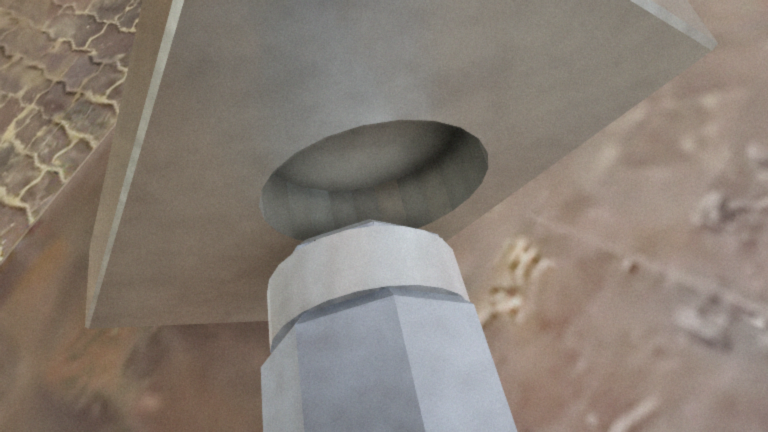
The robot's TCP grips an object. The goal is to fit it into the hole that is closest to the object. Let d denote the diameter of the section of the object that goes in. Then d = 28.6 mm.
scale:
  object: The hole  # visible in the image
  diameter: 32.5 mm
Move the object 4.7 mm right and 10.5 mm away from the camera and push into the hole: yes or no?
No. That move goes the wrong way. Tilt the object's rear end 11° away from the camera, pivoting on its leading end. Shift the object 4.7 mm right and 10.5 mm towards the camera. Then push it straight in.
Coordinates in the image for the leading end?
x=360, y=266
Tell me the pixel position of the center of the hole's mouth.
x=376, y=194
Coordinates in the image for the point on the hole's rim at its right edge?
x=488, y=169
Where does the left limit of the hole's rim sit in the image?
x=263, y=219
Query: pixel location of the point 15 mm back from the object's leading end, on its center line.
x=378, y=358
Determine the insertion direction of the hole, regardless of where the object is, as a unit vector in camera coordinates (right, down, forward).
[-0.21, -0.87, 0.44]
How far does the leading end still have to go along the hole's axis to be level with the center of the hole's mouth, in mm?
6.3 mm
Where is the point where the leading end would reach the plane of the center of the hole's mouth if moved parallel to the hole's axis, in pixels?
x=353, y=231
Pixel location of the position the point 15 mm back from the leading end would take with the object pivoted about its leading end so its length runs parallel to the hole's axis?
x=381, y=363
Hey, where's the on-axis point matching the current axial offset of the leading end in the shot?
x=386, y=233
